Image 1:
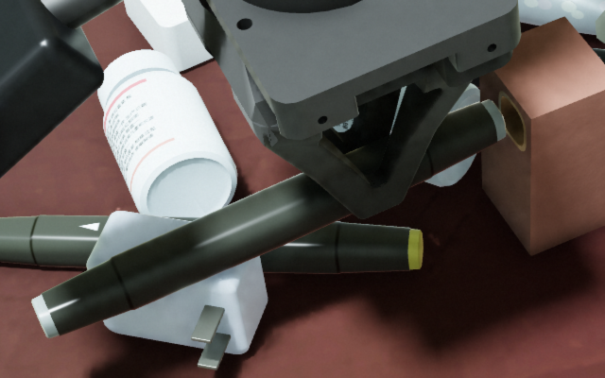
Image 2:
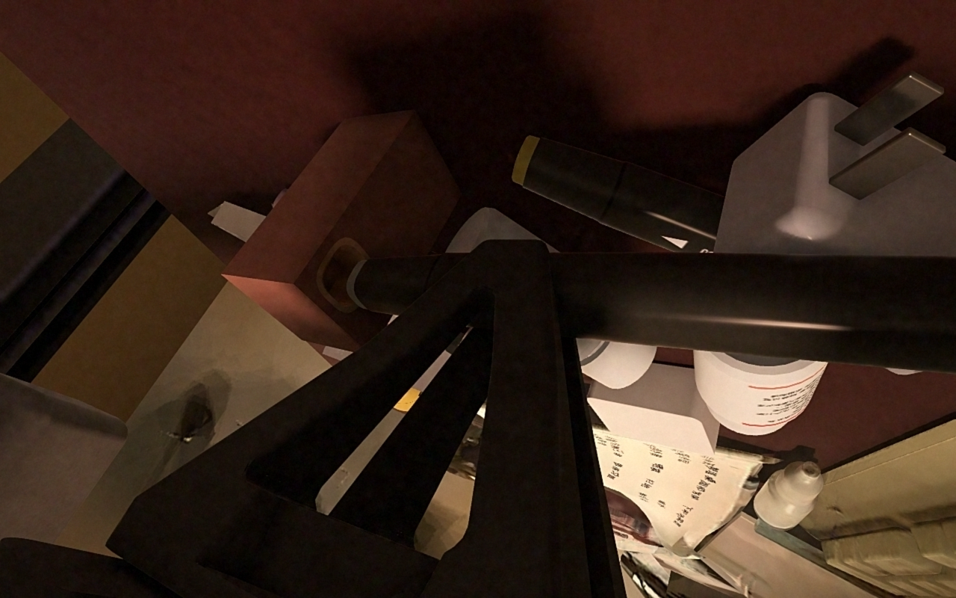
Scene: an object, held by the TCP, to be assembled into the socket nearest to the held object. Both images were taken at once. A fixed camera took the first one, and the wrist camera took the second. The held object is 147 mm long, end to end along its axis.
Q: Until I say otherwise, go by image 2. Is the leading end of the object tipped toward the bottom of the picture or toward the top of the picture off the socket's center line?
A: down
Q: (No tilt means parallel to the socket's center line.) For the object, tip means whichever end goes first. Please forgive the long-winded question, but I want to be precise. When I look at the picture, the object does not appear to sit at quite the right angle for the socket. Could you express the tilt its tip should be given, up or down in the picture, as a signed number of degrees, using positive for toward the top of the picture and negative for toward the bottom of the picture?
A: +3°
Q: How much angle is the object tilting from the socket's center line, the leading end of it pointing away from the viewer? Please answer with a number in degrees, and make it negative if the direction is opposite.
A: -3
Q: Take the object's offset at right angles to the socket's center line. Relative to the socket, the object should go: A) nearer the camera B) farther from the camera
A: A
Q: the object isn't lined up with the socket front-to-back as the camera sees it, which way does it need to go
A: forward, toward the camera
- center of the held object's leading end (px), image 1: (498, 117)
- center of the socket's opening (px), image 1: (512, 121)
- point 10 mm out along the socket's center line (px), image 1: (482, 133)
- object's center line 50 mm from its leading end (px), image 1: (346, 184)
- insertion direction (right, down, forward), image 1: [0.91, -0.36, 0.21]
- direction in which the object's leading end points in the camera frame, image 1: [0.91, -0.40, 0.14]
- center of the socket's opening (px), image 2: (347, 275)
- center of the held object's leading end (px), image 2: (362, 284)
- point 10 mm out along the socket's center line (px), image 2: (376, 278)
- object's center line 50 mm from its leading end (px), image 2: (545, 294)
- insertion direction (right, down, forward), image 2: [-0.83, -0.10, 0.54]
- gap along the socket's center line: 3.0 mm
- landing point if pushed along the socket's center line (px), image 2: (354, 283)
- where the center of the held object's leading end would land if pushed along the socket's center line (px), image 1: (507, 114)
